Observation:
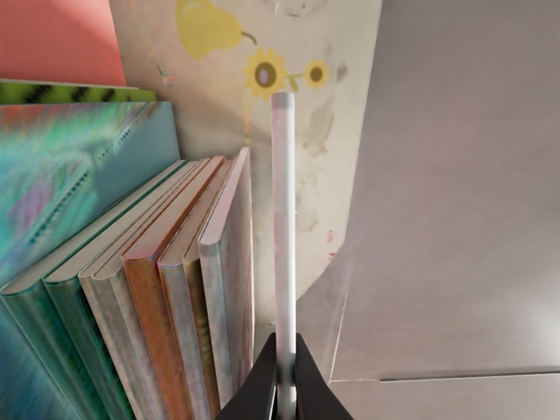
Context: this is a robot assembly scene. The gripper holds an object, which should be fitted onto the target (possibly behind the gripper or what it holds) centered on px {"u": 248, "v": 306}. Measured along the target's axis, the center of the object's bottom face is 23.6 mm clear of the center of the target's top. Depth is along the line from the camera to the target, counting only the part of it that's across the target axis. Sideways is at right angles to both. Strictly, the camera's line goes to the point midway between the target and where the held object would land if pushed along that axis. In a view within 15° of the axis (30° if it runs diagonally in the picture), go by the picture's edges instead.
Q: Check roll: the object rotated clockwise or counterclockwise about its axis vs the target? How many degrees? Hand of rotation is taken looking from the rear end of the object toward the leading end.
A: clockwise, 15°
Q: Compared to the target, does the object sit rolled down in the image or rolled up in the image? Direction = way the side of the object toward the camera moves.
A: up
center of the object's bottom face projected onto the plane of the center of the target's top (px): (245, 303)
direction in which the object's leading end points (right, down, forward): [-1.00, 0.01, 0.03]
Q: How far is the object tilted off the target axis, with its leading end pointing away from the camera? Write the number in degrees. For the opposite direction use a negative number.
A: 5
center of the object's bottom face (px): (281, 302)
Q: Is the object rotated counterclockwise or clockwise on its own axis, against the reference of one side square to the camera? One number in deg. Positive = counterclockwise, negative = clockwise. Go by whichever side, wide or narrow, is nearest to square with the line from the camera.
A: 31
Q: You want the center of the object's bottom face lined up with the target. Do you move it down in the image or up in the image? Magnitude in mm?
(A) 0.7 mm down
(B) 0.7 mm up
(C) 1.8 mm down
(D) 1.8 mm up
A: C
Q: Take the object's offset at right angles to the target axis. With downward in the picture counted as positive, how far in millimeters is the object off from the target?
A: -1.8 mm
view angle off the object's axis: 89°
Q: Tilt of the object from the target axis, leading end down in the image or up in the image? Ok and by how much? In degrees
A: up, 1°
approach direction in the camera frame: [-1.00, 0.00, -0.07]
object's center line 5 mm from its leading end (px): (289, 302)
